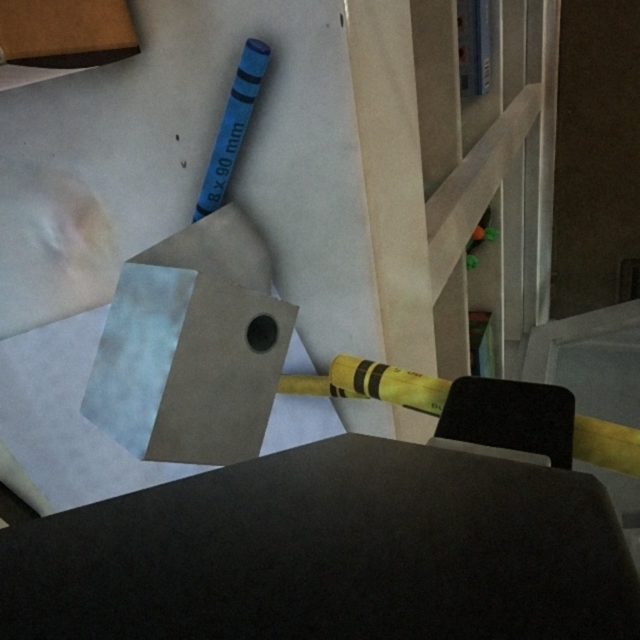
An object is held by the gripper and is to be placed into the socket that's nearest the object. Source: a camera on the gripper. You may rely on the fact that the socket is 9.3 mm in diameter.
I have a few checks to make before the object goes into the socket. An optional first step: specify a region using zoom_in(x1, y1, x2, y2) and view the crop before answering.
zoom_in(190, 250, 430, 490)
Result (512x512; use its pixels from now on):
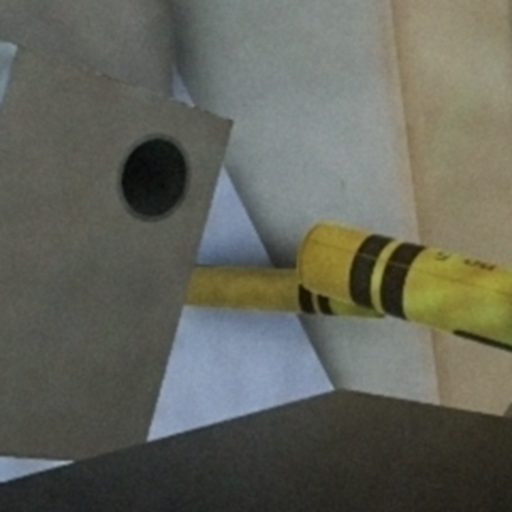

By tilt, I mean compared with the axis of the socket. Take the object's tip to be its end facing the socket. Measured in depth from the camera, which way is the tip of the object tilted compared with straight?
Toward the camera

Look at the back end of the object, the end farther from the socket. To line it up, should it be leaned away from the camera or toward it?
Toward it

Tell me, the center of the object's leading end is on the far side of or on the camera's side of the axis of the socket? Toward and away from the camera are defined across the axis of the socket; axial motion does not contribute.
Far side

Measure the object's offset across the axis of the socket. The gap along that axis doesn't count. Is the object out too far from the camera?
Yes
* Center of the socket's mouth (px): (154,177)
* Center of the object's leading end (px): (315,255)
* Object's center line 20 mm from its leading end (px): (475,300)
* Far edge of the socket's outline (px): (184,186)
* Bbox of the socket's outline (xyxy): [121, 138, 186, 216]
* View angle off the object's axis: 58.3°
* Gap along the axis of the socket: 17.4 mm
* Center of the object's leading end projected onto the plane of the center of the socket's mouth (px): (220,228)
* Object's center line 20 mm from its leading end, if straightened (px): (452,293)
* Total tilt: 13.3°
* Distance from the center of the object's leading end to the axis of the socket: 12.3 mm
